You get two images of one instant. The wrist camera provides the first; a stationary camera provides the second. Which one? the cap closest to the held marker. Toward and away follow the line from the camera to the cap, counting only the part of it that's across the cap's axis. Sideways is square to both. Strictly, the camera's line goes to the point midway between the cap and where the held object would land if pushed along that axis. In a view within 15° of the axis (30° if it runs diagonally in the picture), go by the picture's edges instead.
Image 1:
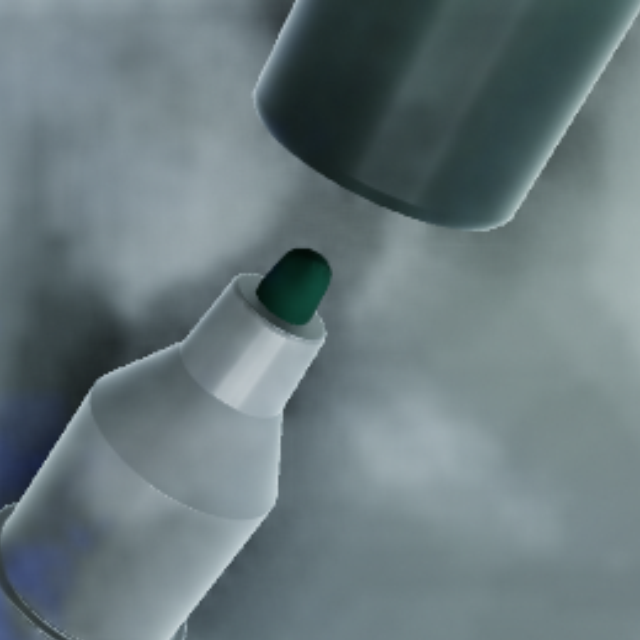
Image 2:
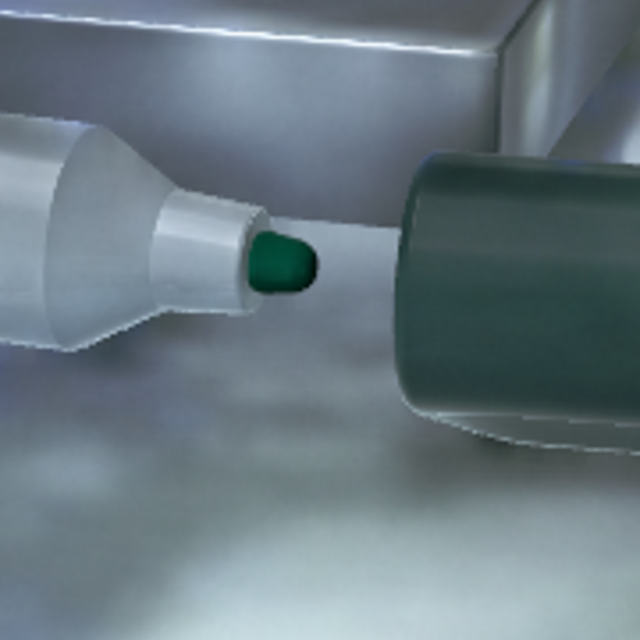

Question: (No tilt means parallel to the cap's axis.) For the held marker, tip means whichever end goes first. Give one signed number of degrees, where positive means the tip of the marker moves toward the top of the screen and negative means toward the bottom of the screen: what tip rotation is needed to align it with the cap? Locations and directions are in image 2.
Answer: 3
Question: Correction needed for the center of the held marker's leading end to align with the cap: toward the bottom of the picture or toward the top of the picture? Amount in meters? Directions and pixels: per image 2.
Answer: 0.000 m
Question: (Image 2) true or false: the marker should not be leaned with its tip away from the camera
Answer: false
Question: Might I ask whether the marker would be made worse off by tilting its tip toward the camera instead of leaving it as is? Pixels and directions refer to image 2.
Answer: Yes
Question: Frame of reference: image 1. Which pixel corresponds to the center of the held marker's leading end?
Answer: (317, 255)
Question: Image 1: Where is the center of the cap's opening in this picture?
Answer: (380, 156)
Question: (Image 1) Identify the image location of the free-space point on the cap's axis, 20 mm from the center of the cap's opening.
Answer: (235, 423)
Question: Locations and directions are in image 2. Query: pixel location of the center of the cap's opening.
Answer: (420, 281)
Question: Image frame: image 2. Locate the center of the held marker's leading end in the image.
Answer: (315, 268)
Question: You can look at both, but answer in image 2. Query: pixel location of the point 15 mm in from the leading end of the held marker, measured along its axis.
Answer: (100, 239)
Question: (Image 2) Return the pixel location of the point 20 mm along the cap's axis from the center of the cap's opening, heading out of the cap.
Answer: (120, 258)
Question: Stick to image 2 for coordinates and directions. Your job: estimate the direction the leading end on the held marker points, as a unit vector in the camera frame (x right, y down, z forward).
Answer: [0.92, 0.13, -0.36]
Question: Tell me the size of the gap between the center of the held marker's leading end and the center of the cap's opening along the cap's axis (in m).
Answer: 0.007
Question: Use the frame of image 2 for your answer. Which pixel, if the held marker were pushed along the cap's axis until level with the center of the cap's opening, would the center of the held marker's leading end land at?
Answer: (421, 276)
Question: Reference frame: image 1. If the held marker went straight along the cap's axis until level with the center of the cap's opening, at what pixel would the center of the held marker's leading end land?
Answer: (372, 153)
